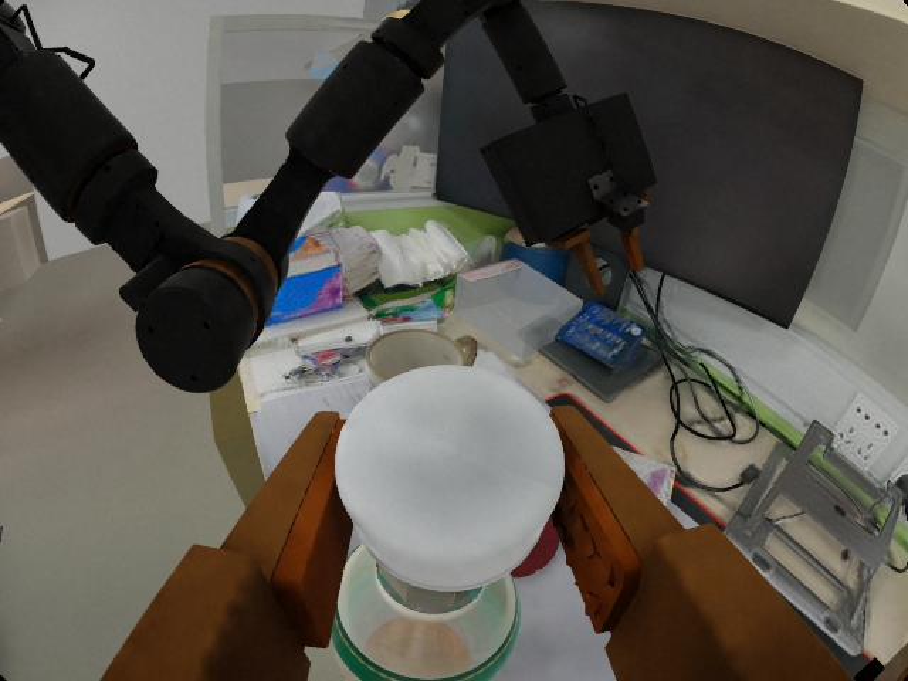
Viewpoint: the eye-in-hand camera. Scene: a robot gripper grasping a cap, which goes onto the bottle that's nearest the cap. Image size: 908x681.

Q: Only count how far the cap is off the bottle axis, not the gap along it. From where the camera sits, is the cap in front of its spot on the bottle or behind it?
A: in front
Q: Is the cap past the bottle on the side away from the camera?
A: No
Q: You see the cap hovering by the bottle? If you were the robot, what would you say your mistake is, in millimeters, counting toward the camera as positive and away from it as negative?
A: +4.3 mm
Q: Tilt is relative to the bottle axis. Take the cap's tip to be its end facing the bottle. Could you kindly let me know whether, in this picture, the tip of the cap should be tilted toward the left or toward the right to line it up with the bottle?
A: The tip should be tilted toward the left.
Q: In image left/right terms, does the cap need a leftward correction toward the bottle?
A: Yes
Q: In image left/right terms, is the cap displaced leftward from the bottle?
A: No
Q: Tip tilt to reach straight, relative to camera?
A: 12° toward the camera.
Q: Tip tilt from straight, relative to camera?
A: 12° away from the camera.
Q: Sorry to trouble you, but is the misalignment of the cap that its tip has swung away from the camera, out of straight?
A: Yes
